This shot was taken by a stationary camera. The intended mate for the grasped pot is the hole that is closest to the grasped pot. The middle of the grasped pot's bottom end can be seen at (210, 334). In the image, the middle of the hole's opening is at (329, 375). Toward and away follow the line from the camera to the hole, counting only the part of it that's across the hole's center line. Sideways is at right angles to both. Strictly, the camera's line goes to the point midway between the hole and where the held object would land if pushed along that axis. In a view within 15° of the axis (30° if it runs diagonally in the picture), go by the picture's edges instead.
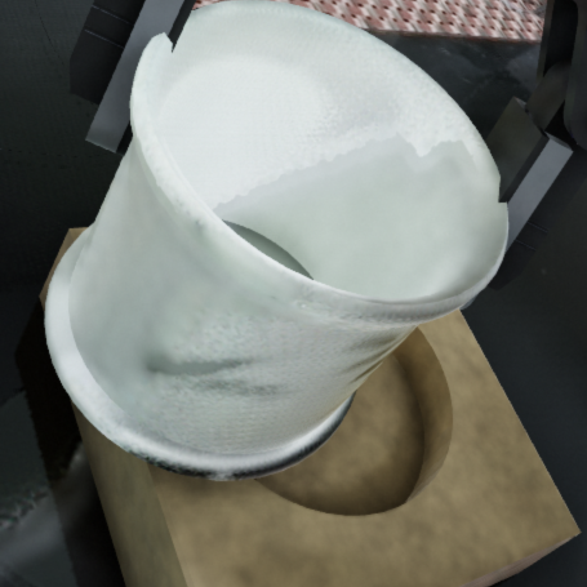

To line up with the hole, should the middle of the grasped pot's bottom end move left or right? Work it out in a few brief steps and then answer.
Leading end at (210, 334), hole at (329, 375)
Gap along the axis ≈ 7.1 mm
Pushed straight in, it lands at (198, 352)
Its miss has a component of 117.6 px left
Scale that way ≈ 4.59 px/mm
Offset = 117.6 / 4.59 = 25.6 mm
Answer: Right
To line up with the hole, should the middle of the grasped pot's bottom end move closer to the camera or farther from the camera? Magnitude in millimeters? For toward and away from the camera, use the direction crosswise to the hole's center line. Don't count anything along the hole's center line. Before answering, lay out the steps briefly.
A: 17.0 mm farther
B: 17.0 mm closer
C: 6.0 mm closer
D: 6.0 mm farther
Leading end at (210, 334), hole at (329, 375)
Gap along the axis ≈ 7.1 mm
Pushed straight in, it lands at (198, 352)
Its miss has a component of 61.6 px closer to the camera
Scale that way ≈ 3.63 px/mm
Offset = 61.6 / 3.63 = 17.0 mm
Answer: A
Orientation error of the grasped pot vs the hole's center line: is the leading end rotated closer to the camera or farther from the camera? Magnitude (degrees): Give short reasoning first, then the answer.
If it were straight, the grasped pot would be seen about 39° from end-on
It's seen about 37° from end-on
Its rear end leans 39 - 37 = 2° closer to the camera, so its leading end points farther from the camera
Answer: Farther, 2°
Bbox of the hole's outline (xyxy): [189, 259, 452, 515]
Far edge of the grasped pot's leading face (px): (287, 249)
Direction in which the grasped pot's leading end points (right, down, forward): [-0.50, 0.59, 0.63]
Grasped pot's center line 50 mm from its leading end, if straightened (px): (318, 177)
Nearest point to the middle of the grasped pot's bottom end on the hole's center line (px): (343, 359)
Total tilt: 2°
